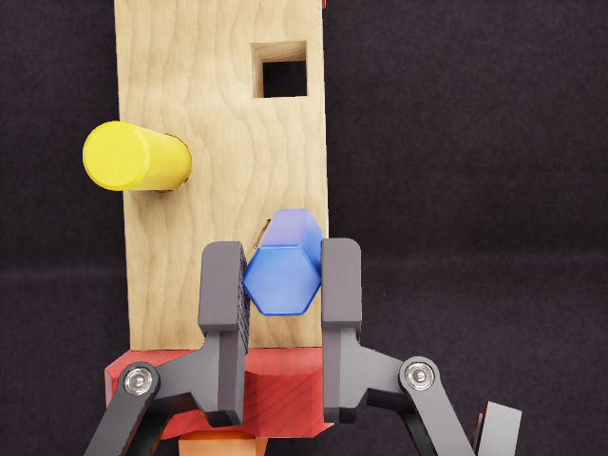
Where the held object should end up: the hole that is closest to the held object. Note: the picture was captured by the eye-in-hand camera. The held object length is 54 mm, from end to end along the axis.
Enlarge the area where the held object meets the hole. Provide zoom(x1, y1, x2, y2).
zoom(200, 170, 350, 320)
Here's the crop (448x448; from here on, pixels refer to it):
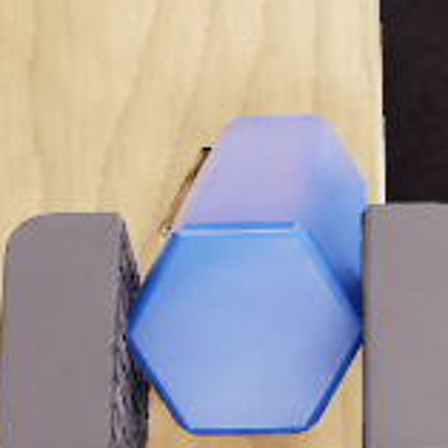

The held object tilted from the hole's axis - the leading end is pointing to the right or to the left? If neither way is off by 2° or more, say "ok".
ok

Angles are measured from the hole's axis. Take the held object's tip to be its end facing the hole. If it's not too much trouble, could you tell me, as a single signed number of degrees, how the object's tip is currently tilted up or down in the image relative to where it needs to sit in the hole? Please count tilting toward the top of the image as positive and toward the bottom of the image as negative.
+6°

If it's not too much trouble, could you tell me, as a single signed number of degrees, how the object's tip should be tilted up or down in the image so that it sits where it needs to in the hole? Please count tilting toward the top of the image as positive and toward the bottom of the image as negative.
-6°

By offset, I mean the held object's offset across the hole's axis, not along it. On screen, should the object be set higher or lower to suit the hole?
lower

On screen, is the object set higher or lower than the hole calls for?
higher
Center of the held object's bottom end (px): (279, 193)
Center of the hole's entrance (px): (255, 230)
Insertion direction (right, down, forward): [0.05, -0.06, 1.00]
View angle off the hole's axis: 7°
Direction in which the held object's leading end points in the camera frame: [0.03, -0.16, 0.99]
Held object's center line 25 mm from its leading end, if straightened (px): (258, 213)
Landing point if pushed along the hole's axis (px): (280, 191)
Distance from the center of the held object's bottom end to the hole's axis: 4.4 mm
